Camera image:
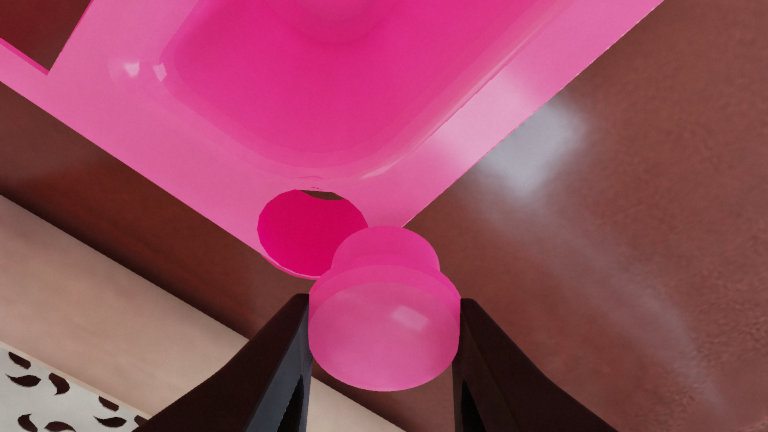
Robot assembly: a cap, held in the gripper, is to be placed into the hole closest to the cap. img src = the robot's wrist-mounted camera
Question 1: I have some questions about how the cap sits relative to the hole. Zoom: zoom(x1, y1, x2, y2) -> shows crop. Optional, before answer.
zoom(130, 32, 530, 432)
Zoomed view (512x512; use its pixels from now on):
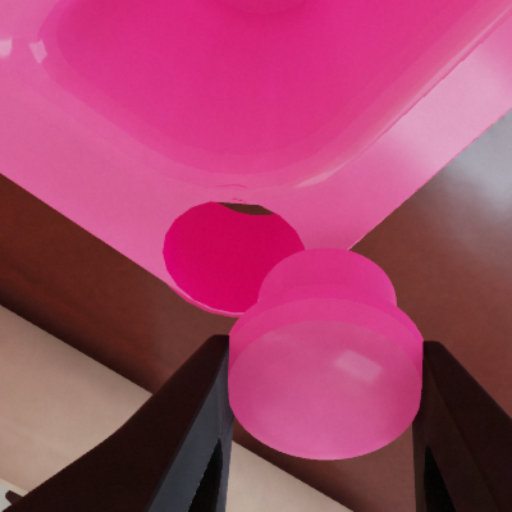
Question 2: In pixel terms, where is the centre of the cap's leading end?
(327, 304)
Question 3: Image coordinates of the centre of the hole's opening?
(234, 258)
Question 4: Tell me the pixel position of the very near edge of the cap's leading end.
(336, 248)
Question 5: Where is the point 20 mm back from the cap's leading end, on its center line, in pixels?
(324, 394)
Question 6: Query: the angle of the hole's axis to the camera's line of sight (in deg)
37°
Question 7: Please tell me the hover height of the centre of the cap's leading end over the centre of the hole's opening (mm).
9.0 mm
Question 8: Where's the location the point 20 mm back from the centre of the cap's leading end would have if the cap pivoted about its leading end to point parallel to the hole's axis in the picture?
(323, 395)
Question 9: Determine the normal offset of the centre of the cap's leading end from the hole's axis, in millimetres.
15.9 mm
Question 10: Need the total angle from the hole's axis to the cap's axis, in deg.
1°
